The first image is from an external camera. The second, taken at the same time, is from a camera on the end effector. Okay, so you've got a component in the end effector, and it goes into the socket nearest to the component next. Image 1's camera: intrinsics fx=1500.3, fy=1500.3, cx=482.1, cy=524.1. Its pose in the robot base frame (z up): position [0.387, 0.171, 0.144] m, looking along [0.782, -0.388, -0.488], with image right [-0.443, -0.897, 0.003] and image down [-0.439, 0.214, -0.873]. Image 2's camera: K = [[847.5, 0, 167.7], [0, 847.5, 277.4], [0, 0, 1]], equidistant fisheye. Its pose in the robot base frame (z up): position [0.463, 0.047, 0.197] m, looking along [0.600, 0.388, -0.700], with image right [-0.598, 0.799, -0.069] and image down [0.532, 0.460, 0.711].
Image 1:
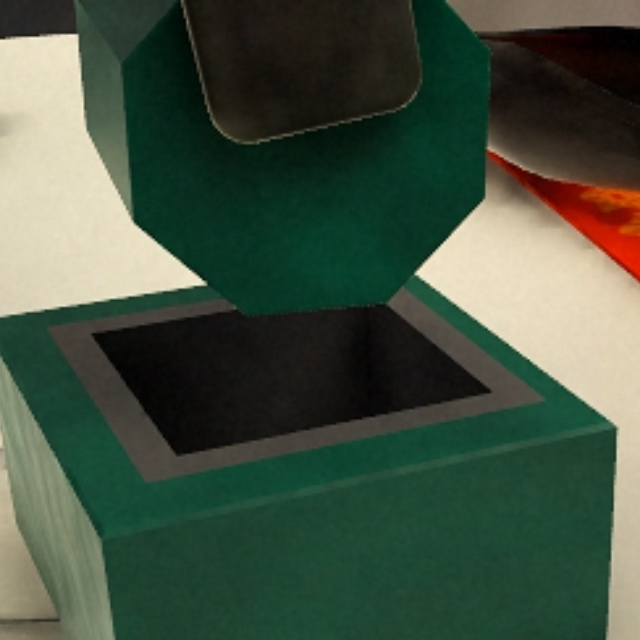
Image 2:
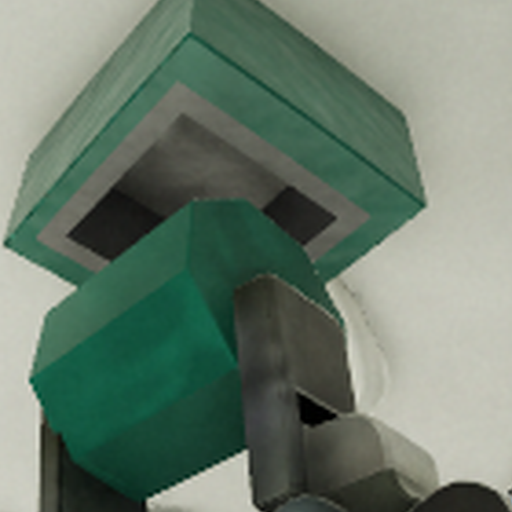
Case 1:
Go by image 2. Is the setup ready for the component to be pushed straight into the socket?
No. Twist the component 6.3° anticlockwise, as seen from its back end. Then slide it straight in.
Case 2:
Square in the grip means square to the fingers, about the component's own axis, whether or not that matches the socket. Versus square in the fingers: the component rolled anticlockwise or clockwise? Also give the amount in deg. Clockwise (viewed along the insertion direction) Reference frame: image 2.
anticlockwise, 5.4°
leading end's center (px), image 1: (277, 254)
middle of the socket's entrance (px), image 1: (283, 361)
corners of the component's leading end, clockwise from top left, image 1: (170, 210), (312, 201), (400, 303), (233, 318)
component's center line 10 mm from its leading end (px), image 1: (274, 173)
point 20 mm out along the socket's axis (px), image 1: (273, 209)
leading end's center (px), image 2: (197, 276)
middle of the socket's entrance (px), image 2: (199, 227)
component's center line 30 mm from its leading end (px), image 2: (186, 399)
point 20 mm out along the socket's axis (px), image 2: (194, 298)
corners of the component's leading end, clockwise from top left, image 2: (94, 298), (238, 191), (309, 251), (163, 347)
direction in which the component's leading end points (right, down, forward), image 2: [0.09, -0.69, 0.72]
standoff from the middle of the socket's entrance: 15 mm
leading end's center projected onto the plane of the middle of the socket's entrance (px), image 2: (201, 225)
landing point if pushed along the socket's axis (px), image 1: (284, 363)
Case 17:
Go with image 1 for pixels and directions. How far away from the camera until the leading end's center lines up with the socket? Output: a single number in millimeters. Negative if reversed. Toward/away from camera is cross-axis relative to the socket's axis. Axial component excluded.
0
